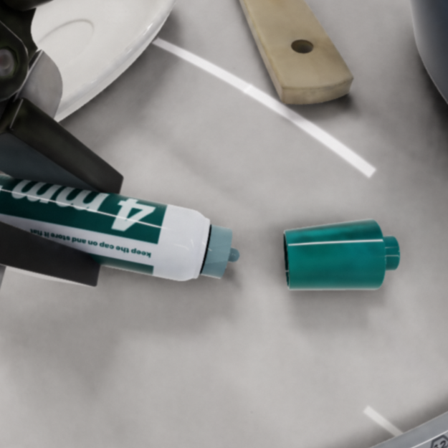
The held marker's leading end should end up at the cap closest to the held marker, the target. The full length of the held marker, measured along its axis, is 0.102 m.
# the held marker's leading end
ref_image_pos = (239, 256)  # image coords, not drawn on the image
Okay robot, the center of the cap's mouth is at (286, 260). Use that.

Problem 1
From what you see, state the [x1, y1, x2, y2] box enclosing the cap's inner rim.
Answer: [283, 233, 288, 287]
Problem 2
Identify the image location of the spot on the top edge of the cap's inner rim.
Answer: (284, 232)
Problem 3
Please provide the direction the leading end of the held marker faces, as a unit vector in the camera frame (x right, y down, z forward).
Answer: [0.93, 0.19, 0.30]
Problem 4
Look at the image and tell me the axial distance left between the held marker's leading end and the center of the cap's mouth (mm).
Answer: 11.4 mm
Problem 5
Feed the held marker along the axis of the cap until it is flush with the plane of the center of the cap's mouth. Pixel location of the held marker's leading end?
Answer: (285, 253)
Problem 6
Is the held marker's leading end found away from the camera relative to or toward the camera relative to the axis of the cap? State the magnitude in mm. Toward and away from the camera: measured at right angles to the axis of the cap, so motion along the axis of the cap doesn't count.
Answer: Unclear from this view: probably between 3.0 mm toward and 16.0 mm away. A closer look or another angle would help.
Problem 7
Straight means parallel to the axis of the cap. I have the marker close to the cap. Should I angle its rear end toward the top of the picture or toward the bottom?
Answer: Bottom
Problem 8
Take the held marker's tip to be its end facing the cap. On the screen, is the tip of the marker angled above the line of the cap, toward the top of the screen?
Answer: No
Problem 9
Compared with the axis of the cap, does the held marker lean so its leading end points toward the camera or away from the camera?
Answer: Away
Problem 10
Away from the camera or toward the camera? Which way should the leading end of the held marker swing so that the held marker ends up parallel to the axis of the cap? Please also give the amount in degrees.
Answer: Toward, 17 degrees
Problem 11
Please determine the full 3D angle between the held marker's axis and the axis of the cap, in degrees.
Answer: 23 degrees
